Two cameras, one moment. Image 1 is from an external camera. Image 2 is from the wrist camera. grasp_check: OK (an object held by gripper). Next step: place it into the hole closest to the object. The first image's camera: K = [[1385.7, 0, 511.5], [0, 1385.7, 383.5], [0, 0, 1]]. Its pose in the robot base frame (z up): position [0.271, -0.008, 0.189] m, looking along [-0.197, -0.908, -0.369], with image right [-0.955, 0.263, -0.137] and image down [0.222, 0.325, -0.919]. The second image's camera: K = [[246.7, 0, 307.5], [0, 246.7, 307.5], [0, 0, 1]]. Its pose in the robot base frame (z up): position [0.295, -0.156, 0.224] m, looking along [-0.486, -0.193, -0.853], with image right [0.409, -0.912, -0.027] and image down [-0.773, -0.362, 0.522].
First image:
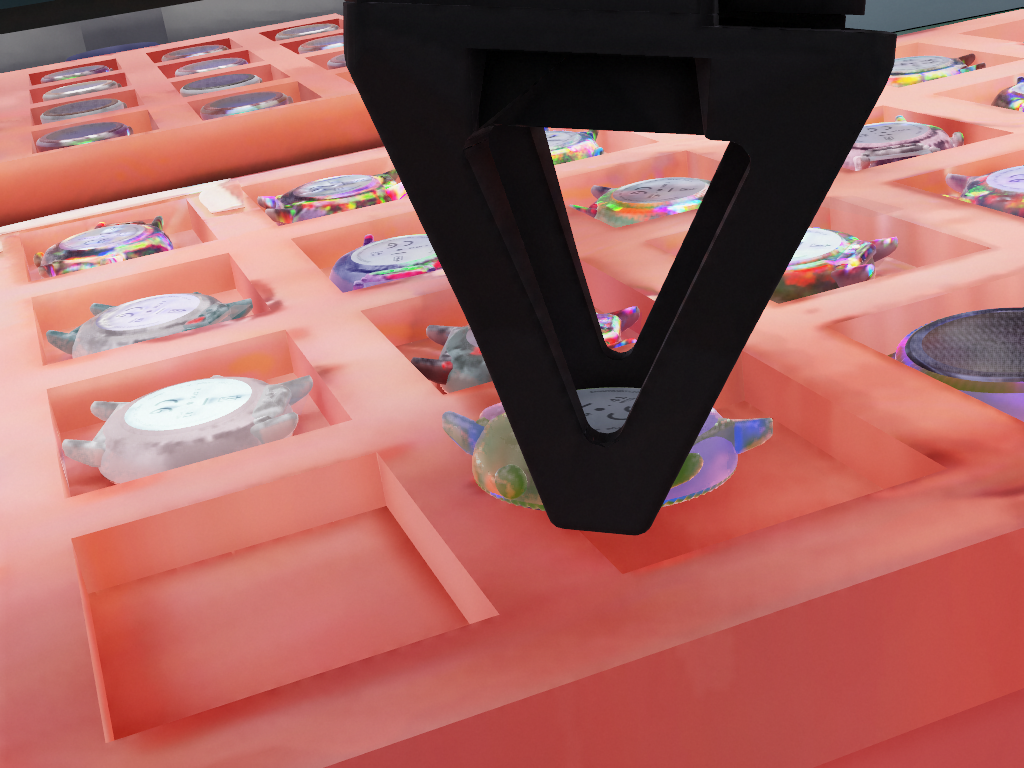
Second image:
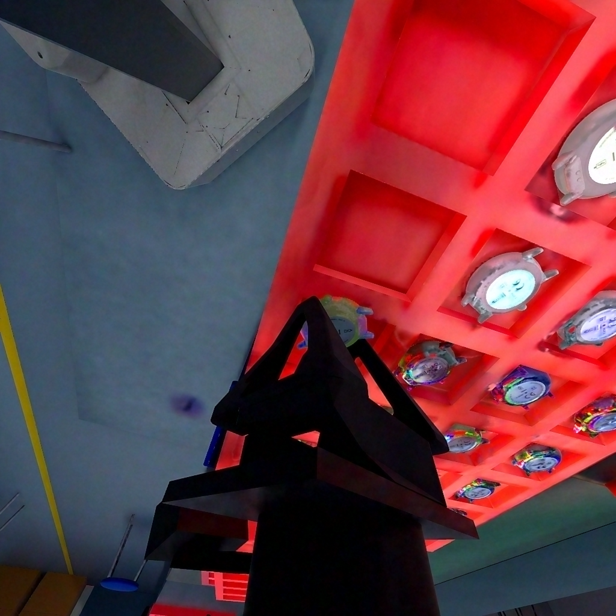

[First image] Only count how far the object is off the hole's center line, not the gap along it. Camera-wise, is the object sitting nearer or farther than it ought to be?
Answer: nearer

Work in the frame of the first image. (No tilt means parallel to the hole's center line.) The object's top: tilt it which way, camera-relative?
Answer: Toward the camera.

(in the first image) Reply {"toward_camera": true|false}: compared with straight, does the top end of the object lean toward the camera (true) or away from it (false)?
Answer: {"toward_camera": false}

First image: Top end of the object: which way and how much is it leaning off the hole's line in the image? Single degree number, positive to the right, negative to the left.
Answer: 3.8°

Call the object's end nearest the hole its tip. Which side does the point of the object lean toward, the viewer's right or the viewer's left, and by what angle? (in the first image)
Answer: The viewer's left, 3.8°

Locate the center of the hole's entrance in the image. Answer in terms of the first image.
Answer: (690, 444)

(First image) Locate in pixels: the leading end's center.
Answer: (604, 474)

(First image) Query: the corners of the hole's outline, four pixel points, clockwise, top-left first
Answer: (471, 424), (741, 349), (952, 468), (620, 575)

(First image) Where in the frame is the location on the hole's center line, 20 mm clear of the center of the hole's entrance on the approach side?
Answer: (679, 338)

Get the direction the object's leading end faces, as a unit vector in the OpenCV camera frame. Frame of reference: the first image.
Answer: [0.06, 0.97, 0.25]

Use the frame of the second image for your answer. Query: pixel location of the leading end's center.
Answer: (331, 320)

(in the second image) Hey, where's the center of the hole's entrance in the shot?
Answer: (334, 343)

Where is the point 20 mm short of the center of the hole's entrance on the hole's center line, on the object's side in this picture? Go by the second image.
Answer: (336, 363)

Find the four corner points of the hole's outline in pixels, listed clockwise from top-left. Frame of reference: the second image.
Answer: (302, 296), (396, 325), (360, 381), (278, 360)

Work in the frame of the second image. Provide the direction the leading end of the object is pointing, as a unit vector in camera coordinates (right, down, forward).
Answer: [-0.03, -0.64, 0.77]

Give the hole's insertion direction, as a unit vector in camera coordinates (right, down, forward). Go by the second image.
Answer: [0.03, -0.52, 0.85]

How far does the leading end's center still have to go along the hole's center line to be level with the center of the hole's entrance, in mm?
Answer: 4.8 mm

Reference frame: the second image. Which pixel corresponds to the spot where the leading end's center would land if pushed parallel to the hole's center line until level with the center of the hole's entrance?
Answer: (331, 316)

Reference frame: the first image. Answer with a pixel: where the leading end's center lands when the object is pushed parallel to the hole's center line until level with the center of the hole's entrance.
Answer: (608, 500)

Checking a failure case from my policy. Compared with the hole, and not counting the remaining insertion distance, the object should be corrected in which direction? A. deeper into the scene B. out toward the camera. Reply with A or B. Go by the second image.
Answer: A

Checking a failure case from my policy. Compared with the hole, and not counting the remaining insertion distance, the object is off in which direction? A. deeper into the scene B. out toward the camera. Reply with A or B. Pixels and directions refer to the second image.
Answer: B
